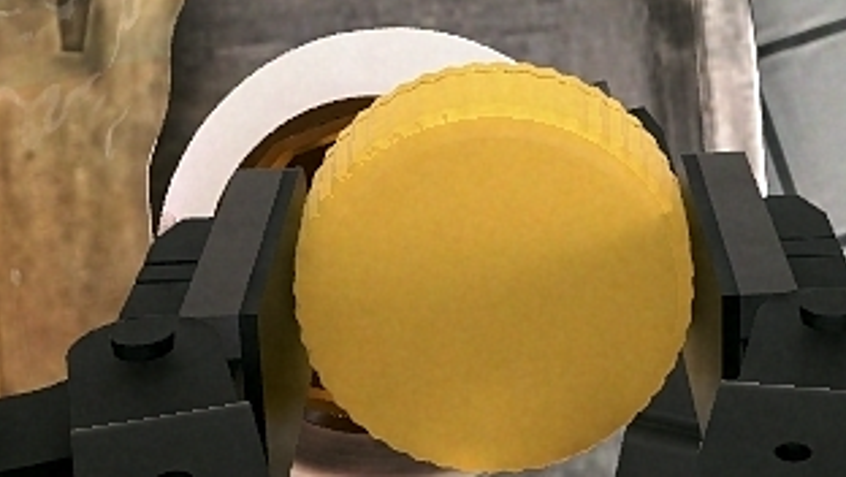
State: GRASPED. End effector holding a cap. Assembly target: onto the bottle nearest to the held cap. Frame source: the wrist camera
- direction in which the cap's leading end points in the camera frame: [-0.05, -0.27, 0.96]
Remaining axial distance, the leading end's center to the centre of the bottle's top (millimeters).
Can't tell exactly when looking along the axis: probably 4 to 27 mm. A side view would help.
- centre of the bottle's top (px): (362, 266)
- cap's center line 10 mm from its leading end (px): (494, 284)
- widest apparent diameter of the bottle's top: 305 px
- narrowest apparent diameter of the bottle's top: 295 px
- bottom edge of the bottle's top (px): (359, 420)
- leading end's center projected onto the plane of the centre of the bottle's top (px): (499, 240)
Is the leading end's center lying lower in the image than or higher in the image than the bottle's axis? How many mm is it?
higher, 2.9 mm
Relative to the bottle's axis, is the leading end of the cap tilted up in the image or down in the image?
up
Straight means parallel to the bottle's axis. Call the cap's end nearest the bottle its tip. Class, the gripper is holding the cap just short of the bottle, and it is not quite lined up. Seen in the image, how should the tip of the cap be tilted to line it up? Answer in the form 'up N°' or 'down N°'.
down 22°
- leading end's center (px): (495, 244)
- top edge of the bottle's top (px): (364, 115)
